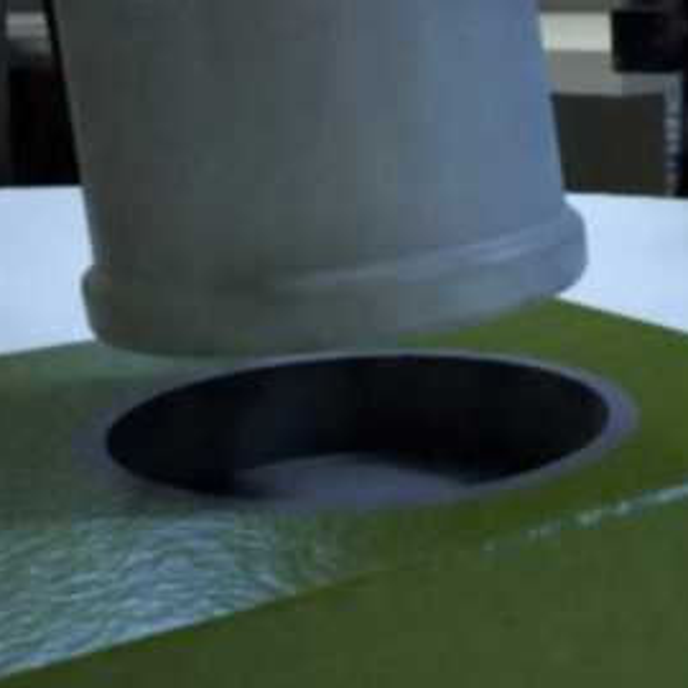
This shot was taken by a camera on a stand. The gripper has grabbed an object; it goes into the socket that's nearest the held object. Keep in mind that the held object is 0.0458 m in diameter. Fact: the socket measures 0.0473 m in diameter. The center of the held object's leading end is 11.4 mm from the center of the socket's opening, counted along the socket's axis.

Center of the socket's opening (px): (362, 416)
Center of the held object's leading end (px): (344, 297)
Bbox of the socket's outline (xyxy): [105, 355, 608, 500]
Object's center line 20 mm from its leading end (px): (310, 75)
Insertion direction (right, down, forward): [0.02, 0.94, 0.35]
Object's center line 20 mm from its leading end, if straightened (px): (328, 74)
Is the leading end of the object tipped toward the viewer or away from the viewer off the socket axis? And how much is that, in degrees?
Toward, 1°
